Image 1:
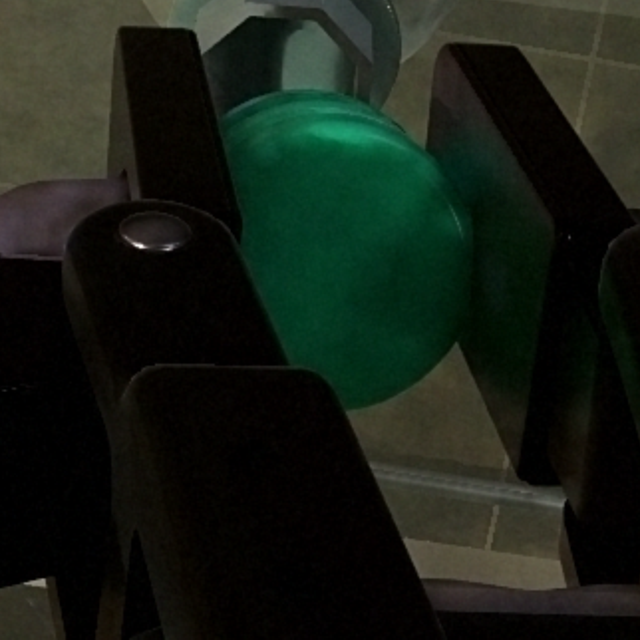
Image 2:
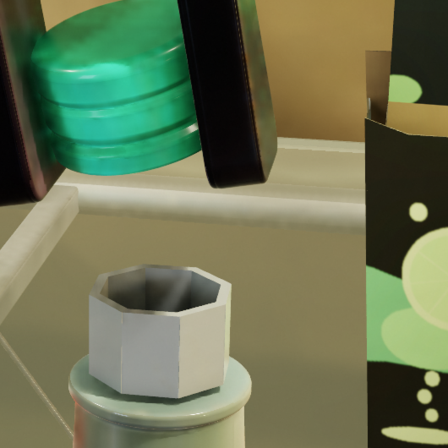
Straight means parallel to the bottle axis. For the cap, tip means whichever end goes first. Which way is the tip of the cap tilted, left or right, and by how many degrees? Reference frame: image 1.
Left, 12 degrees

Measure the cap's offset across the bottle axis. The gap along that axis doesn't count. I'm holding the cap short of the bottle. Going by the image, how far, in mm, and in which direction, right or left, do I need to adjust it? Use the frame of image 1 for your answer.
3 mm, left

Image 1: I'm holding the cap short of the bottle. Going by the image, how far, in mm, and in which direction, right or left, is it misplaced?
3 mm, right

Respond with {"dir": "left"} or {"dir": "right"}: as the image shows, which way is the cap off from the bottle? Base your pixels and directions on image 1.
{"dir": "right"}

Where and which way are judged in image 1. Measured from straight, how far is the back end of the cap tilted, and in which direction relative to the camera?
12°, toward the camera

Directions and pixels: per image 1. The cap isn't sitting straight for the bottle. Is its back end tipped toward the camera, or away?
Toward

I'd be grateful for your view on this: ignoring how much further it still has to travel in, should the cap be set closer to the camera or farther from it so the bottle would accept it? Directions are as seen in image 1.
closer
